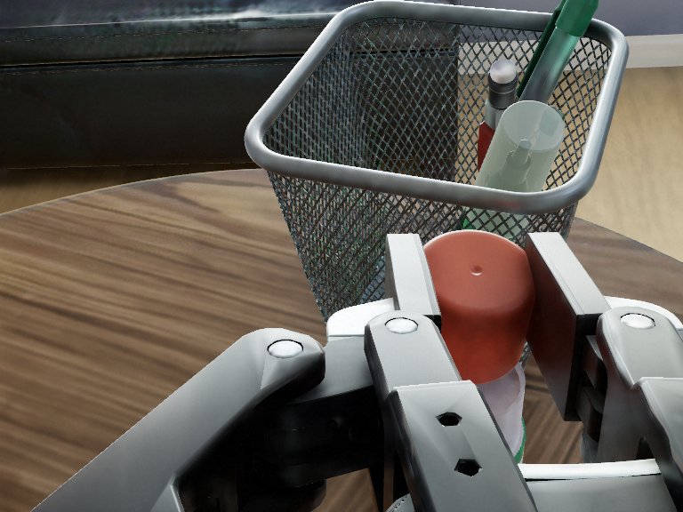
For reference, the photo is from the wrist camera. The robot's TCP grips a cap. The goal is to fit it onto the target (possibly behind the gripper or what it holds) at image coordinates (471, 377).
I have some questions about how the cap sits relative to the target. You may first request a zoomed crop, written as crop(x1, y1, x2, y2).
crop(320, 190, 570, 440)
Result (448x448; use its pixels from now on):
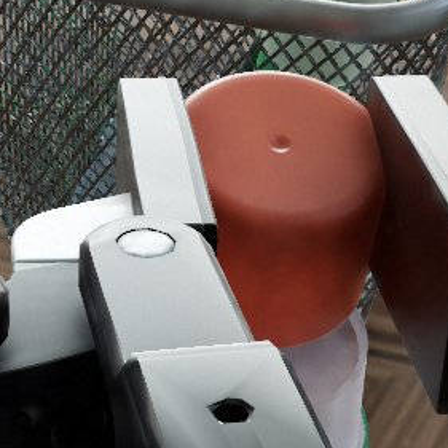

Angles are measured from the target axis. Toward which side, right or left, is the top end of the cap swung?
right

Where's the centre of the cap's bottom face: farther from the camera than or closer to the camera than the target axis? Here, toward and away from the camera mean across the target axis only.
Farther

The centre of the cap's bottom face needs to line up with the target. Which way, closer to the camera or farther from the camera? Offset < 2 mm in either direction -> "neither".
Closer

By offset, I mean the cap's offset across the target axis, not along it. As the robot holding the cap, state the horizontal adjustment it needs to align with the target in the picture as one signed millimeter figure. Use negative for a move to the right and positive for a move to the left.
-2.0 mm

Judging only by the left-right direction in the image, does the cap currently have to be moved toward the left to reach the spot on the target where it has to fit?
No
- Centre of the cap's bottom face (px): (257, 263)
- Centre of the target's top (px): (271, 336)
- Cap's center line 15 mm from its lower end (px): (272, 181)
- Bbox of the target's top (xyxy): [175, 263, 368, 415]
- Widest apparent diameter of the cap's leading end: 215 px
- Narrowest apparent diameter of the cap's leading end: 163 px
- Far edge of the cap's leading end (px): (260, 185)
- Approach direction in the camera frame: [0.08, 0.72, 0.69]
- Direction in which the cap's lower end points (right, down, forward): [-0.01, 0.70, 0.71]
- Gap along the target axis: 5.2 mm
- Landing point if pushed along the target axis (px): (256, 289)
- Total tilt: 6°
